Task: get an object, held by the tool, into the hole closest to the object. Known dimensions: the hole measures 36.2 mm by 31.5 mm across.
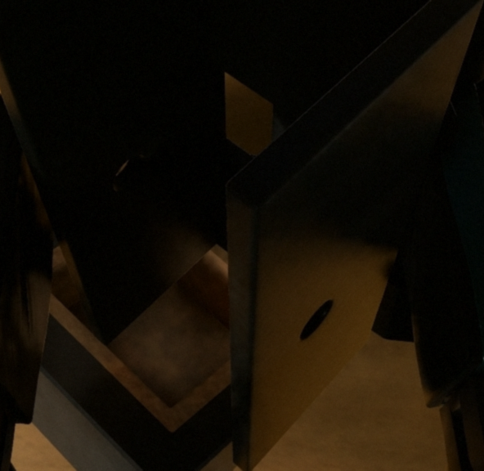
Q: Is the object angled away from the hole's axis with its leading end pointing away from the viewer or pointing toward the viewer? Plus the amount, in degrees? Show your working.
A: If it were straight, the object would be seen about 36° from end-on
It's seen about 24° from end-on
Its tail end leans 36 - 24 = 12° toward the viewer, so its leading end points away from the viewer
Final answer: Away, 12°
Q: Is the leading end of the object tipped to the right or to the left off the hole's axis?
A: Right
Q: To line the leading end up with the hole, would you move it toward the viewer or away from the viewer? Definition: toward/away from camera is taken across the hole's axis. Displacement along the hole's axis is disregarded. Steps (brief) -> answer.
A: Leading end at (230, 339), hole at (162, 296)
Gap along the axis ≈ 10.1 mm
Pushed straight in, it lands at (219, 370)
Its miss has a component of 55.6 px toward the viewer
Scale that way ≈ 4.43 px/mm
Offset = 55.6 / 4.43 = 12.6 mm
Final answer: Away
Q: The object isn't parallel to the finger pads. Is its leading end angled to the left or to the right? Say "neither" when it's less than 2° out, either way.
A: neither
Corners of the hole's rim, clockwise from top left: (35, 278), (156, 204), (285, 313), (170, 409)
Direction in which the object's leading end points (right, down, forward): [0.02, 0.52, 0.85]
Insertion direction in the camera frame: [-0.20, 0.65, 0.73]
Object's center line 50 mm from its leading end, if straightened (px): (309, 115)
